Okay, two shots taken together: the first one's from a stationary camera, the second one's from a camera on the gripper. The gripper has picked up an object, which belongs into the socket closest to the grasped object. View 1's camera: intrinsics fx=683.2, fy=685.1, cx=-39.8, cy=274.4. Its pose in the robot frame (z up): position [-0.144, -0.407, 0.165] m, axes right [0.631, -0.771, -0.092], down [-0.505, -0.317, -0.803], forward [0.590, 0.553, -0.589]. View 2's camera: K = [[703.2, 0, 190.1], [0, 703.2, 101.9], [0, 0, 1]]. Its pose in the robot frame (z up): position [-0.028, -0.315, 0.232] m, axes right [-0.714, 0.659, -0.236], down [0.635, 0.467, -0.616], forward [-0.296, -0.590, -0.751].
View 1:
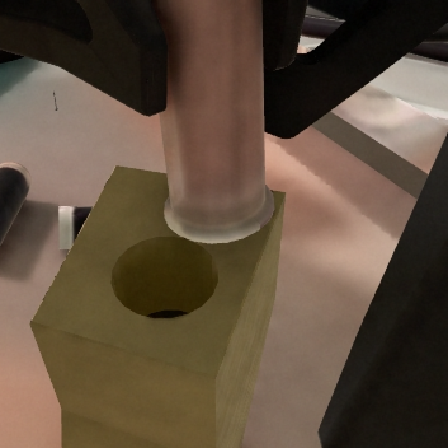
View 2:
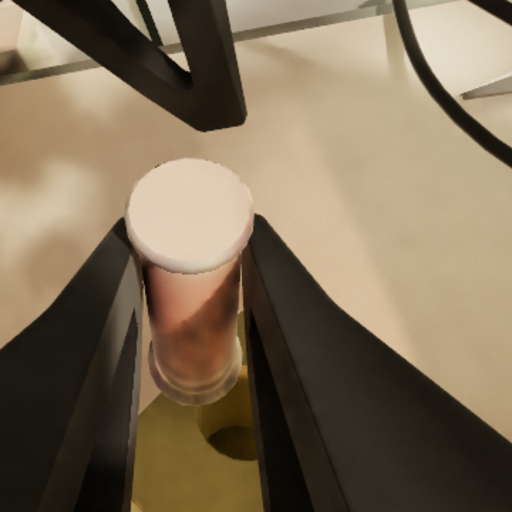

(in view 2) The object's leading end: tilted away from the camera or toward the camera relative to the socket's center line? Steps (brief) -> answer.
Leading end at x=195, y=359
50 mm back along its center line: x=189, y=217
If it were straight, that would be at x=195, y=174
The difference has a component of 39.9 px toward the camera
At about 4.97 px/mm, that's 39.9 / 4.97 = 8.0 mm
Its tail end leans asin(8.0 / 50) = 9° that way, so its leading end points away from the camera
Final answer: away
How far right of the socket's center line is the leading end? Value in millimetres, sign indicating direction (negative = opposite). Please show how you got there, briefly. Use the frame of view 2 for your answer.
Leading end at x=195, y=359, socket at x=244, y=410
Gap along the axis ≈ 15.5 mm
Pushed straight in, it lands at x=195, y=400
Its miss has a component of 50.2 px left
Scale that way ≈ 4.83 px/mm
Offset = 50.2 / 4.83 = 10.4 mm
Final answer: -10.4
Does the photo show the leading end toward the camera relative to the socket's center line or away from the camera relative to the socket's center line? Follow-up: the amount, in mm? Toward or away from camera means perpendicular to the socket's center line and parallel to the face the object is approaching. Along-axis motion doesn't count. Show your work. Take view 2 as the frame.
View 2: leading end at x=195, y=359, socket at x=244, y=410
View 1: leading end at x=218, y=212, socket at x=163, y=275
Let g be the gap along the axis, d the offset away from view 2's camera, and s the offset to the right in view 2
s ≈ -10.4 mm
In view 2 it looks 7.9 mm out along the axis: 0.47 g + 0.88 d + 0.06 s = 7.9
In view 1 it looks 10.4 mm out along the axis: 0.61 g - 0.77 d - 0.19 s = 10.4
Solving: g = 15.6 mm, d = 1.4 mm
Final answer: 1.4 mm away
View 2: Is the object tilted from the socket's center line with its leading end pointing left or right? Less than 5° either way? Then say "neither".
neither
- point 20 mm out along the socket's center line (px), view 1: x=156, y=207
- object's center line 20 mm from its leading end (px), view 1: x=210, y=114
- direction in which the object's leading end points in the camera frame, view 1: [0.29, 0.72, 0.63]
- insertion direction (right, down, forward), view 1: [0.28, 0.61, 0.74]
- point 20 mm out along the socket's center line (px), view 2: x=249, y=356
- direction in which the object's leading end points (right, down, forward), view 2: [0.02, 0.67, 0.74]
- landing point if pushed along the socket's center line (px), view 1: x=218, y=265
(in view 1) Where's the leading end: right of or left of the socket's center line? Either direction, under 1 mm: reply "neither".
right
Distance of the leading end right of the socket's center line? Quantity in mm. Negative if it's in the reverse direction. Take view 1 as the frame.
+10.3
